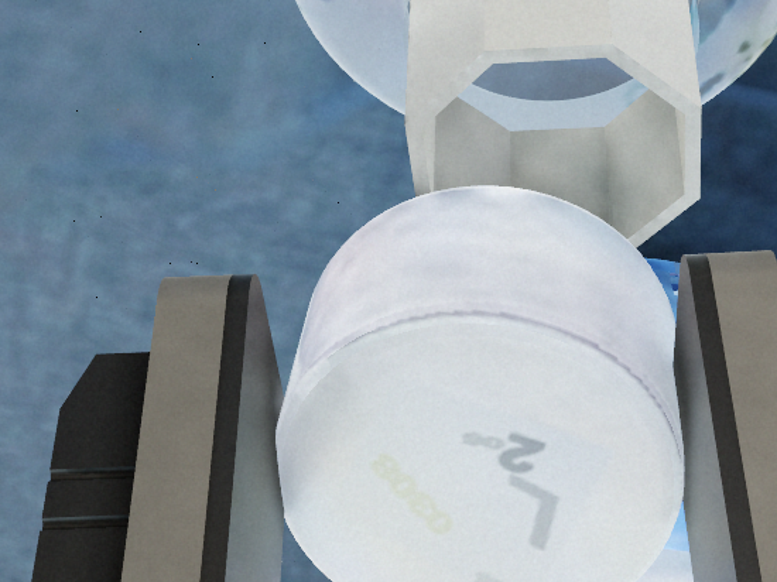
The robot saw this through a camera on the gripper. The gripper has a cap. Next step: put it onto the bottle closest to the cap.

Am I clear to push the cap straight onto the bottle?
Not yet. Tilt the cap's tail end 3° to the right and 14° away from the viewer, pivoting on its leading end. Move the cap 6 mm to the right and 12 mm toward the viewer. Then guide it straight on.
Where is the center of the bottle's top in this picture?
(554, 163)
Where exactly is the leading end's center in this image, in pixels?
(493, 341)
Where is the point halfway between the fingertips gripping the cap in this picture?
(477, 399)
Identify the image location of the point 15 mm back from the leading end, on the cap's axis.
(482, 441)
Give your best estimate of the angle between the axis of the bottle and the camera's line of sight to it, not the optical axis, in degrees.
41
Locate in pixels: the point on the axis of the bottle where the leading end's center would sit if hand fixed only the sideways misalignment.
(557, 243)
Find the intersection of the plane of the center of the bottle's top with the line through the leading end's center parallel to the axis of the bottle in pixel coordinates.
(492, 262)
